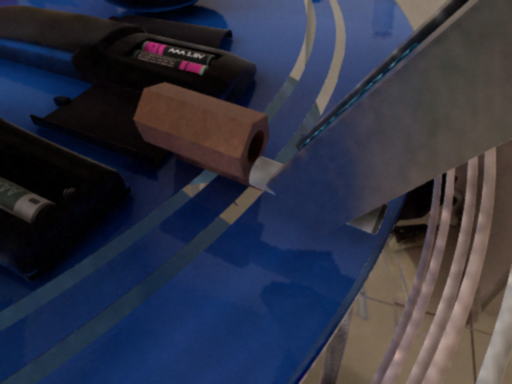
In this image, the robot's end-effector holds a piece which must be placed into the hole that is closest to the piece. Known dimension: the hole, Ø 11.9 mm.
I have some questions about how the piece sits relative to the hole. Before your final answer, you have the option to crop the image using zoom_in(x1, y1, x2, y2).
zoom_in(170, 100, 300, 230)
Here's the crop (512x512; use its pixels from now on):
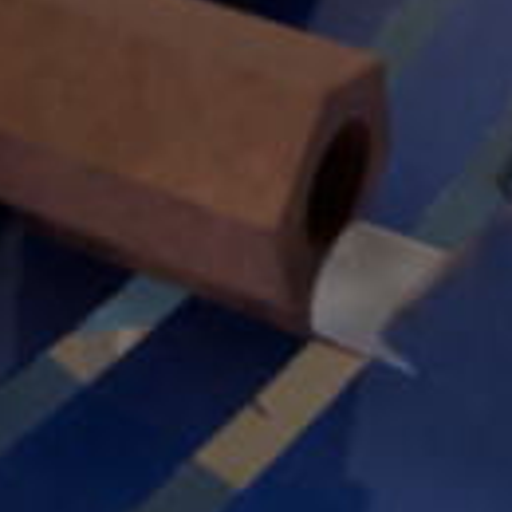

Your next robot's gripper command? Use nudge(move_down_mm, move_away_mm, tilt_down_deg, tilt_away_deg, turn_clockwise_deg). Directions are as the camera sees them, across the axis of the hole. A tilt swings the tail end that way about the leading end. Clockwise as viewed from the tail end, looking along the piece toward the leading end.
nudge(-7.4, 0.6, -1, -1, 0)
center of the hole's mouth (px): [338, 184]
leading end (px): [326, 272]
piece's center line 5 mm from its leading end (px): [378, 293]
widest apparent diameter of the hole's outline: 139 px
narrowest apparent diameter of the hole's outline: 48 px
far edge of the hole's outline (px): [359, 194]
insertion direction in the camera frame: [-0.89, -0.35, 0.31]
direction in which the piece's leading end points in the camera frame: [-0.89, -0.36, 0.29]
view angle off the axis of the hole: 70°
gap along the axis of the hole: 2 mm
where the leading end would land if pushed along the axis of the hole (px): [306, 265]
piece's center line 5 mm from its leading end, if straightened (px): [378, 292]
